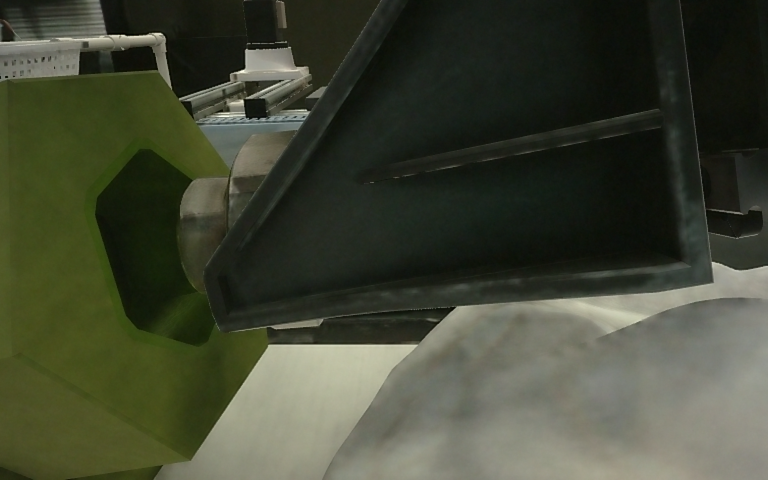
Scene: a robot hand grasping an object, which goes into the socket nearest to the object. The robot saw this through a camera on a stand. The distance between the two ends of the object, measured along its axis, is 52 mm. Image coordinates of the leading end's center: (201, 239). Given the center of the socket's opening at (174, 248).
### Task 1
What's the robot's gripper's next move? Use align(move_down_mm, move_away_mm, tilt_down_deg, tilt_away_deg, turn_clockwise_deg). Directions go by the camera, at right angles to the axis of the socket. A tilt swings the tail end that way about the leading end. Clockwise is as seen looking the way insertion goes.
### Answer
align(0.5, -3.8, -9, -8, 0)

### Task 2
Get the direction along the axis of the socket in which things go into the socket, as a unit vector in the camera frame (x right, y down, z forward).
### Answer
[-0.95, 0.22, 0.23]

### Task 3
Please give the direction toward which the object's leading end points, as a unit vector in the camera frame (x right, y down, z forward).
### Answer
[-0.99, 0.09, 0.08]

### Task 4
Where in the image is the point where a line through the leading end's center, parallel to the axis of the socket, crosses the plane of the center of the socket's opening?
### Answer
(183, 243)

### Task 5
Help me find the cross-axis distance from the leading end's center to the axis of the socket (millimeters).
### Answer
3.8
